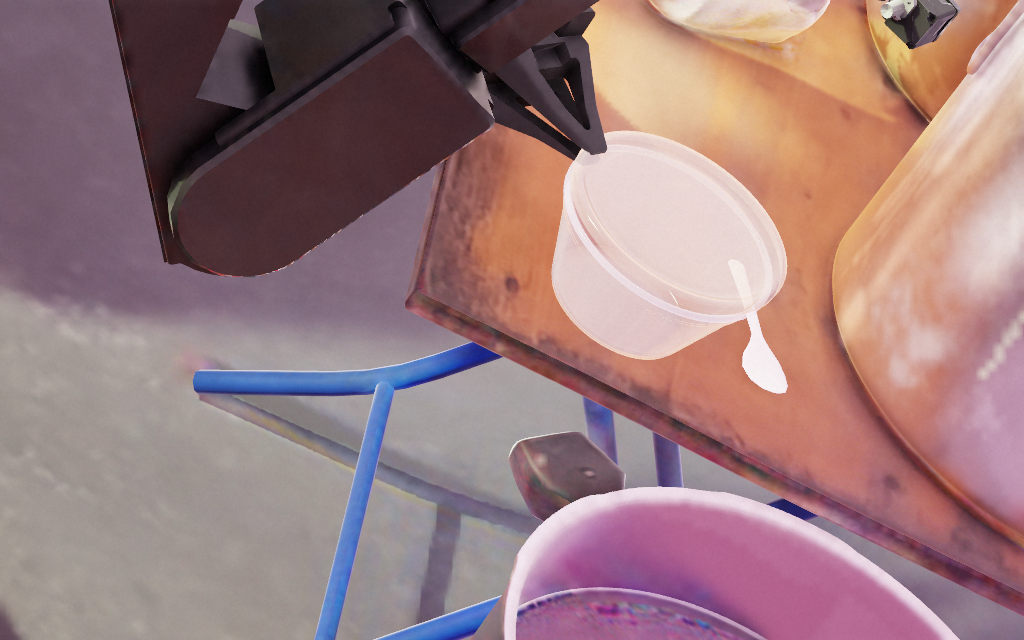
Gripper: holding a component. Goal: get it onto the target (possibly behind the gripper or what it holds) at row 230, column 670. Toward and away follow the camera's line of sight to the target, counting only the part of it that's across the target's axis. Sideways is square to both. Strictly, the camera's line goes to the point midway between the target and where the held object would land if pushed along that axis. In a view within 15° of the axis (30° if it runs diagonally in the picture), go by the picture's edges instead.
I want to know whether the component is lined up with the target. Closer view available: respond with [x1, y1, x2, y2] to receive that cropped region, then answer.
[470, 50, 880, 460]
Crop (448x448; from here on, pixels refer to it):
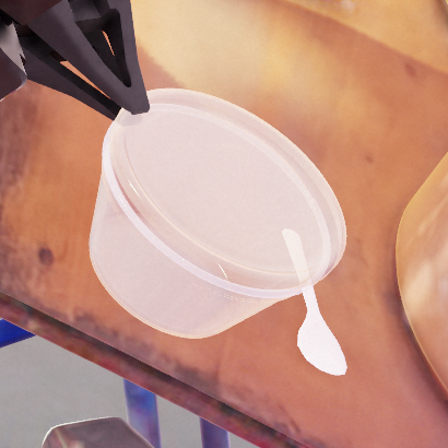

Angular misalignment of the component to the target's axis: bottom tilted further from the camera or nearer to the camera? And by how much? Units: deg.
0°

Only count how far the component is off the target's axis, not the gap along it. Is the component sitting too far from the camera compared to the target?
Yes
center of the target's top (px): [219, 196]
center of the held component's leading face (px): [225, 192]
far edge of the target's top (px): [260, 139]
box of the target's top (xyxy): [105, 102, 330, 293]
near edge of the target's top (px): [175, 256]
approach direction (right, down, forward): [-0.47, 0.66, 0.59]
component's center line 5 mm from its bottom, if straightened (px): [229, 185]
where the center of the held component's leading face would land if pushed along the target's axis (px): [222, 196]
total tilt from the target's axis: 1°
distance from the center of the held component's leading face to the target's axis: 2 mm
